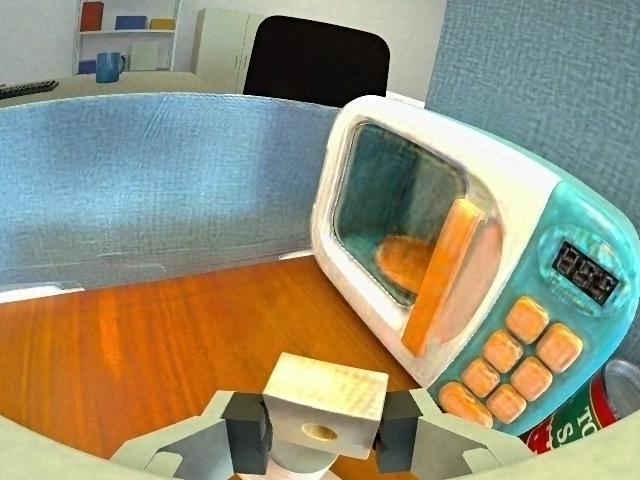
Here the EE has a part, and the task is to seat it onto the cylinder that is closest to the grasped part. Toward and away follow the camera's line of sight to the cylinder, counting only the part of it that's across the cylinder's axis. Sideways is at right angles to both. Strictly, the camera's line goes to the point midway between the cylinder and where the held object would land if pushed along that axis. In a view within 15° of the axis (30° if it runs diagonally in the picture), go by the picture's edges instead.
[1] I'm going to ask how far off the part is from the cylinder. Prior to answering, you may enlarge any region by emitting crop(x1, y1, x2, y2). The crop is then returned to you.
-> crop(230, 250, 460, 480)
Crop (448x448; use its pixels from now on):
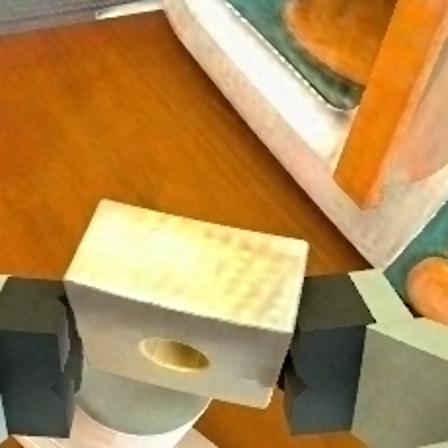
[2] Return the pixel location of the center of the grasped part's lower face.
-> (186, 352)
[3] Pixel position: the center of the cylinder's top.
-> (140, 363)
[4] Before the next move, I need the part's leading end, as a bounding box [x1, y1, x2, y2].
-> [86, 296, 283, 410]
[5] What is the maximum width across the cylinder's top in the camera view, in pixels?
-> 161 px
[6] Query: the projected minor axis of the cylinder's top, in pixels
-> 139 px
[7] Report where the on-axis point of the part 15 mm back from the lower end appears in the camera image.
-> (187, 311)
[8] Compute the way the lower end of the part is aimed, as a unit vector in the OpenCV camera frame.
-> [0.00, 0.85, 0.53]
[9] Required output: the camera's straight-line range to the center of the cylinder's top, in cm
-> 12.0 cm
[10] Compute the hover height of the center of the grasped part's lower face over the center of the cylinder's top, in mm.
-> 12.5 mm
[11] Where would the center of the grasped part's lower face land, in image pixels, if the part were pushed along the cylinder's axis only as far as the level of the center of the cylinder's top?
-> (171, 378)
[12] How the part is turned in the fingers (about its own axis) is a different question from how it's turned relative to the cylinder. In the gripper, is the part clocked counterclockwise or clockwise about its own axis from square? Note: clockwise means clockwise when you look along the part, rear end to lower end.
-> clockwise
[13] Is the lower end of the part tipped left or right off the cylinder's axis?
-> right
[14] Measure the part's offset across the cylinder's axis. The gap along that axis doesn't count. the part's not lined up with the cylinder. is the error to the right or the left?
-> to the right
